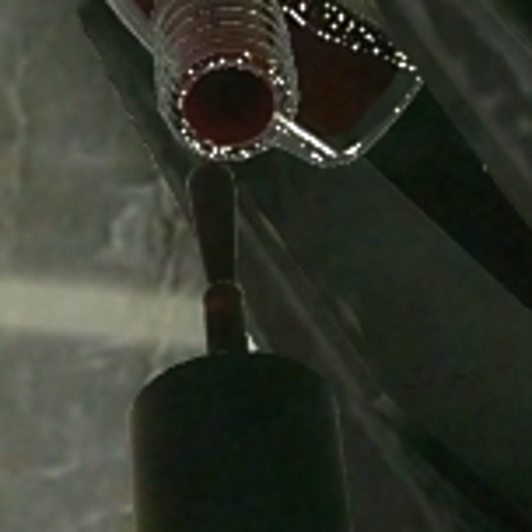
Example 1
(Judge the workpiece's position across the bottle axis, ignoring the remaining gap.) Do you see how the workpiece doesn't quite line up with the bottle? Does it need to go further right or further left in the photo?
It needs to go further right.
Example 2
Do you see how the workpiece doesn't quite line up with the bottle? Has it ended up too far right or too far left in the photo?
It's ended up too far left.
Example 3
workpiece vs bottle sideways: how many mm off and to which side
1.9 mm, left
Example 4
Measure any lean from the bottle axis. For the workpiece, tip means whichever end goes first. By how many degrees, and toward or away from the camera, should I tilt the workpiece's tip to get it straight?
10 degrees, away from the camera.
